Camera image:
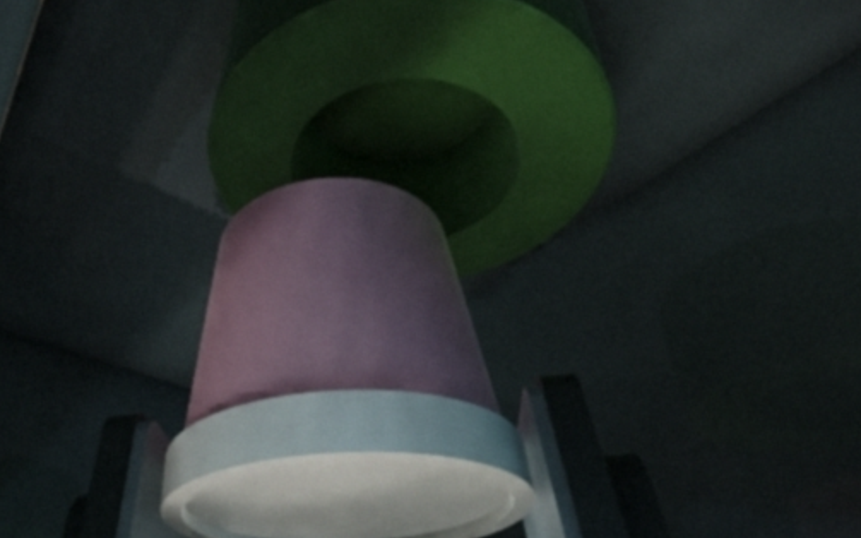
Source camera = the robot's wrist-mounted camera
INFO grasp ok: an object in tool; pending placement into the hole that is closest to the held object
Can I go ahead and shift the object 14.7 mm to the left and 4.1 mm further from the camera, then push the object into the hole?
Not yet. That move goes the wrong way. Swing the object's back end 5° to the left, pivoting on its leading end. Move the object 14.7 mm to the right and 4.1 mm further from the camera. Then guide it straight in.
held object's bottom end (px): [331, 255]
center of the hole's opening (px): [402, 172]
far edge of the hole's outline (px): [398, 243]
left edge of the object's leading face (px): [220, 262]
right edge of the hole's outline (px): [519, 171]
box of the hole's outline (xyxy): [290, 78, 520, 243]
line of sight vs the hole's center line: 45°
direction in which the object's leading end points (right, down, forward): [-0.02, -0.82, 0.57]
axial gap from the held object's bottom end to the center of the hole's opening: 26.9 mm
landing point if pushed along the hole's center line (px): [336, 159]
